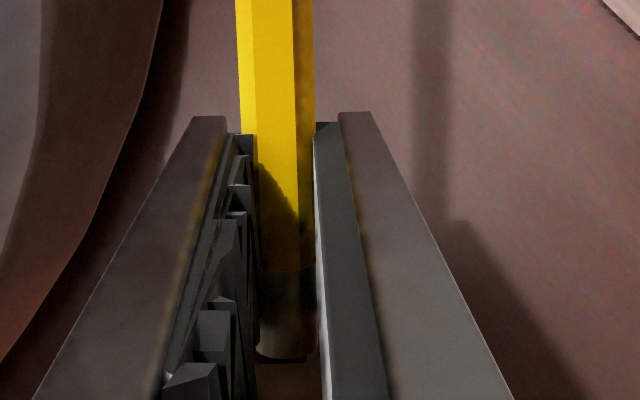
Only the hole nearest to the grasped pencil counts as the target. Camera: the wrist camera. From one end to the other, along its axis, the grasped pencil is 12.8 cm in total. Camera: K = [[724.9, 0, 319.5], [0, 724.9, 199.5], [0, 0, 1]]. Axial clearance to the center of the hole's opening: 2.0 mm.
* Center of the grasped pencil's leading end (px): [286, 345]
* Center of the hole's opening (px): [283, 346]
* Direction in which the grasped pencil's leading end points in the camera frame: [0.03, 0.98, 0.21]
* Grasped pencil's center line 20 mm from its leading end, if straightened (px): [281, 174]
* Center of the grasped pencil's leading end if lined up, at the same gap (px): [283, 331]
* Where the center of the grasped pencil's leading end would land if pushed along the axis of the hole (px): [287, 361]
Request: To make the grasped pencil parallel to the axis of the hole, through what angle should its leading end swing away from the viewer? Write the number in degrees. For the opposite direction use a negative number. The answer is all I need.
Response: 1
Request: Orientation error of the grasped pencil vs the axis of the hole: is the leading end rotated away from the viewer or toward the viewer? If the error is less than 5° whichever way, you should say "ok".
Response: ok
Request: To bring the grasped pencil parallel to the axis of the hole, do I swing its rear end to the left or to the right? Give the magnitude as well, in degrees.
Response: 0°
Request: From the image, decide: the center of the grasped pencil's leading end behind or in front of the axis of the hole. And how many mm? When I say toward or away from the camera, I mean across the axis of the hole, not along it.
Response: 4.2 mm in front
